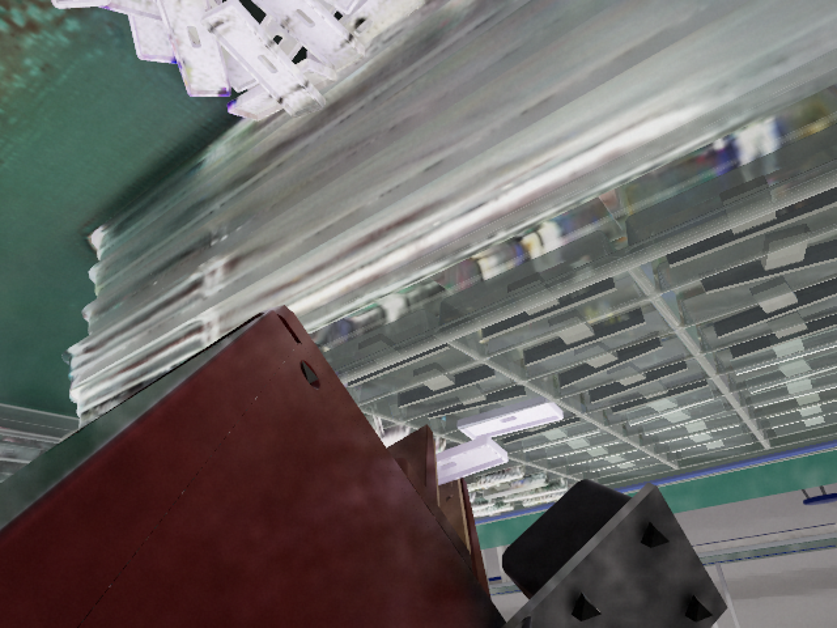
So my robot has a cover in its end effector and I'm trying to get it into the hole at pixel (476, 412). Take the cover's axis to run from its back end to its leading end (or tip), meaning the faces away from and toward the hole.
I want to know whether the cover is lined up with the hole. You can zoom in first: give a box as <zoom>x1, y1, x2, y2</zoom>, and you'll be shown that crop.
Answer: <zoom>250, 230, 640, 620</zoom>
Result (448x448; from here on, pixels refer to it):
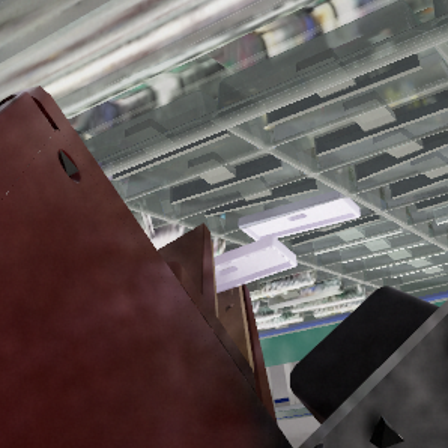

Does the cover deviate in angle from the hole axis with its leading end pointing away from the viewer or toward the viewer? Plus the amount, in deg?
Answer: Away, 17°

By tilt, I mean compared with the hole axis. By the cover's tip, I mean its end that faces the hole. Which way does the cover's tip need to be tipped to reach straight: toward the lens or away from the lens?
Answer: Toward the lens, by 17°.

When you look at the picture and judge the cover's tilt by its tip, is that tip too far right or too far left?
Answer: The tip is too far right.

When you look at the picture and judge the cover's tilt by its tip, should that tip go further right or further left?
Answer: The tip should go further left.

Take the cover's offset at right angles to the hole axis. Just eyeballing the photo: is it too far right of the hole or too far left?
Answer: It's too far left.

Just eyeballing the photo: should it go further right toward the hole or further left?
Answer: It should go further right.

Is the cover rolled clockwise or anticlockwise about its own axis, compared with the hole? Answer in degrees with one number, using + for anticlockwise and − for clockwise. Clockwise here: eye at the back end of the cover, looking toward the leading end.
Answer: 1

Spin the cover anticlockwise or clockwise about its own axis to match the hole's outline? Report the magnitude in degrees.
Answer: Clockwise, 1°
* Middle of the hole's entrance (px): x=260, y=208
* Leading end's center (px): x=226, y=265
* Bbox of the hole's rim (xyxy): [178, 177, 344, 234]
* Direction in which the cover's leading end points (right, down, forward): [0.03, -0.71, 0.71]
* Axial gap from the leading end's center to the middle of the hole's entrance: 14.4 mm
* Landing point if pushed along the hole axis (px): x=220, y=213
